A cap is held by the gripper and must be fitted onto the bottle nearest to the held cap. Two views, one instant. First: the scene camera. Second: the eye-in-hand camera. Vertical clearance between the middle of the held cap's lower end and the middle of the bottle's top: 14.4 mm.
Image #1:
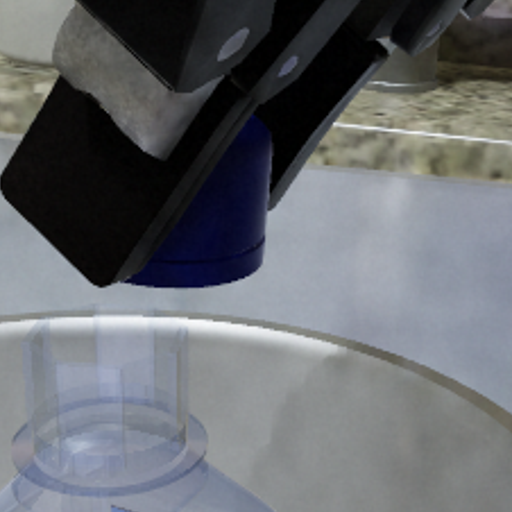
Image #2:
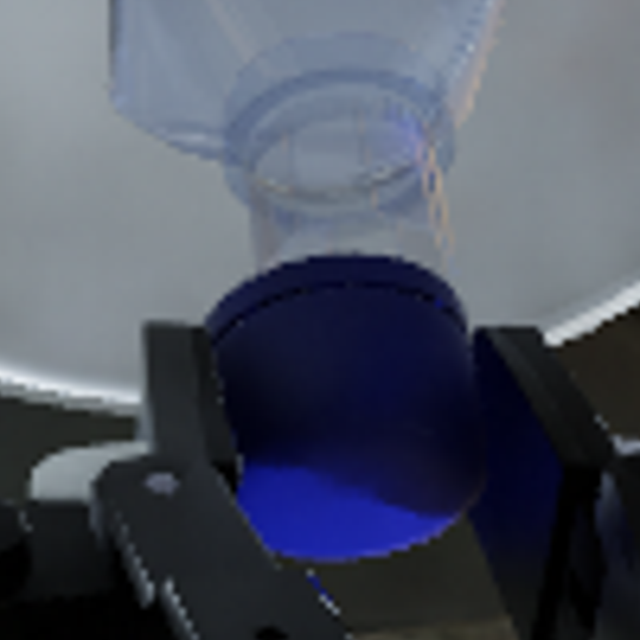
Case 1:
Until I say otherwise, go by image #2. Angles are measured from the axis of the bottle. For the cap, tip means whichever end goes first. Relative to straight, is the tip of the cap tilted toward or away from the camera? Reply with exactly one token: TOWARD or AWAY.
AWAY
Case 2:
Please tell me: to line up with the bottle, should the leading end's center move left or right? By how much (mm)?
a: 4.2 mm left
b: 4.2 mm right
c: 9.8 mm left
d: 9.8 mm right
b
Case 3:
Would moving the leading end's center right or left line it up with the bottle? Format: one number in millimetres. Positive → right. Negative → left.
4.2
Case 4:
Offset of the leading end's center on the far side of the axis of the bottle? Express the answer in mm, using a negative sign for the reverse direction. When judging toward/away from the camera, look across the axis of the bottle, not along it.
-8.1
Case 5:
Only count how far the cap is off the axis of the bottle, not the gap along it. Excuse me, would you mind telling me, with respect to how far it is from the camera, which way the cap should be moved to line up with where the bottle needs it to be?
Farther from the camera
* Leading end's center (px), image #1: [163, 248]
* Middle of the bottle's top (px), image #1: [106, 333]
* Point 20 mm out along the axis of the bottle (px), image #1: [103, 215]
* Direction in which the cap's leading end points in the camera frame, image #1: [-0.15, 0.89, 0.42]
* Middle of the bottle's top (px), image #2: [358, 275]
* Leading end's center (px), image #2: [333, 340]
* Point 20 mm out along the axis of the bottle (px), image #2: [379, 411]
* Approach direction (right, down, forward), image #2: [-0.03, -0.80, 0.60]
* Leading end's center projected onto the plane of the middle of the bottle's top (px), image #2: [319, 242]
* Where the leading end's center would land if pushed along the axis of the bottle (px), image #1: [164, 330]
